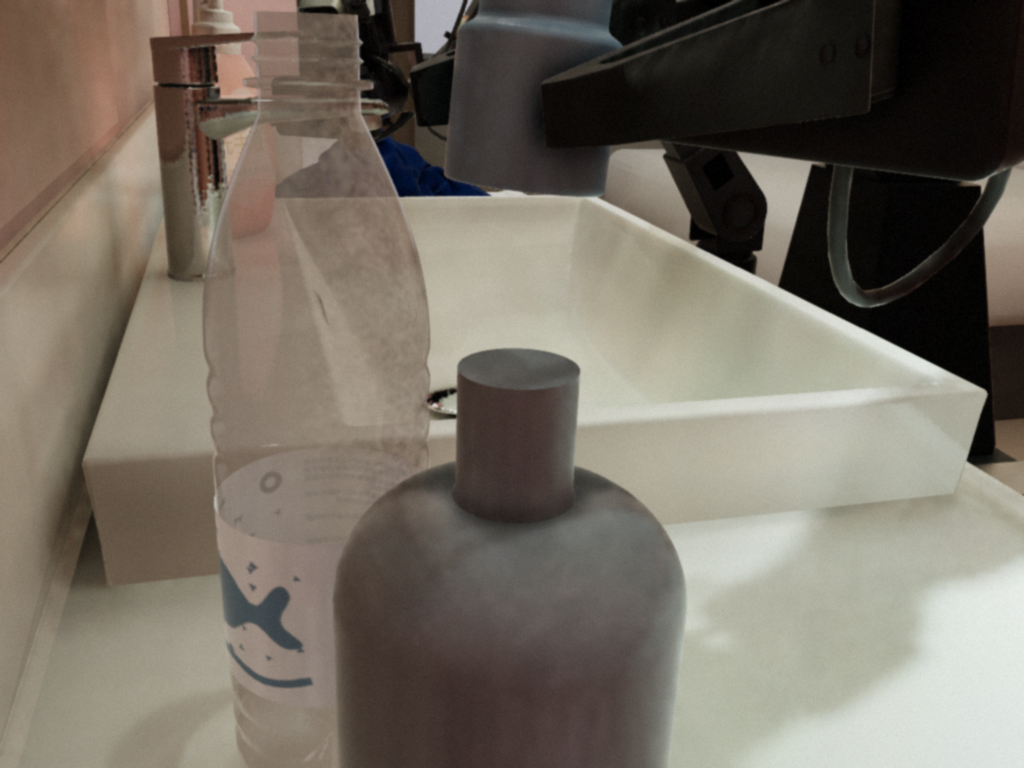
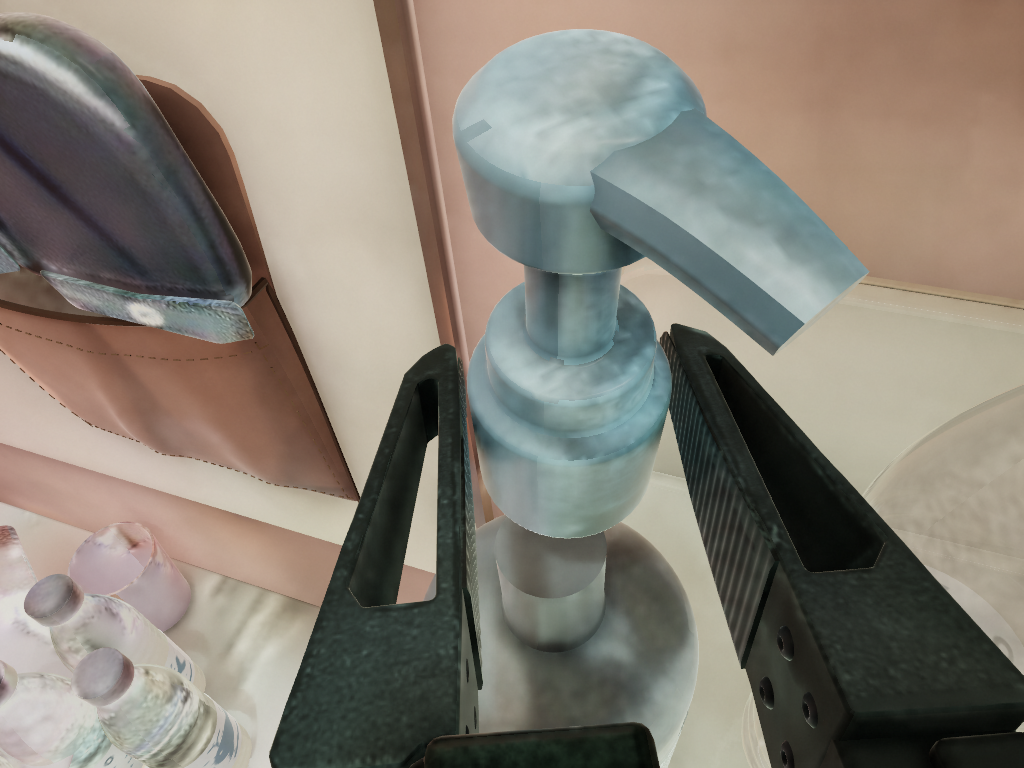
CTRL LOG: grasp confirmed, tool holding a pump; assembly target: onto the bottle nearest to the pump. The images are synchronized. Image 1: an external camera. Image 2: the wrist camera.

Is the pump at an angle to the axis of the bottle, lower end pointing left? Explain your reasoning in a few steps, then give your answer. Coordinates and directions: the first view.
Lower end at (523, 186)
30 mm back along its center line: (544, 12)
If it were straight, that would be at (530, 10)
The difference has a component of 14.0 px right
At about 5.76 px/mm, that's 14.0 / 5.76 = 2.4 mm
Its back end leans asin(2.4 / 30) = 5° that way, so its lower end points left
So: yes

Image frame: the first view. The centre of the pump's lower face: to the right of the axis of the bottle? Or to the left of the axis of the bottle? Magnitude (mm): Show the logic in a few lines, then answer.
Lower end at (523, 186), bottle at (518, 367)
Gap along the axis ≈ 33.9 mm
Pushed straight on, it lands at (517, 360)
Its miss has a component of 1.9 px left
Scale that way ≈ 5.16 px/mm
Offset = 1.9 / 5.16 = 0.4 mm
So: left, 0.4 mm

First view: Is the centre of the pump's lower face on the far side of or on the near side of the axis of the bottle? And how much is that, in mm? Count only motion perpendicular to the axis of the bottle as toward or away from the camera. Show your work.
The first view: lower end at (523, 186), bottle at (518, 367)
The second view: lower end at (565, 459), bottle at (550, 545)
Let g be the gap along the axis, d the offset away from the first view's camera, and s the offset to the right in the first view
s ≈ -0.4 mm
In the first view it looks 33.2 mm out along the axis: 0.94 g + 0.34 d = 33.2
In the second view it looks 3.4 mm across the axis (right is positive): 0.81 d - 0.59 s = 3.4
Solving: g = 33.9 mm, d = 3.9 mm
So: far side, 3.9 mm

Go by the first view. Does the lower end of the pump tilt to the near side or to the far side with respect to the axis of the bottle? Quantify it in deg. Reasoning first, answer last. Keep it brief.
If it were straight, the pump would be seen about 81° from end-on
It's seen about 86° from end-on
Its back end leans 86 - 81 = 5° to the far side, so its lower end points to the near side
So: near side, 5°

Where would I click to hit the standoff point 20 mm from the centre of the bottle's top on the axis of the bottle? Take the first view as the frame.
(522, 265)

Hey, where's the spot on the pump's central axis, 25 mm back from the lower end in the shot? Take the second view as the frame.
(568, 376)

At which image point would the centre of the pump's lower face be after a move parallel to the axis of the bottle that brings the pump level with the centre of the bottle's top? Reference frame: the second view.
(567, 553)
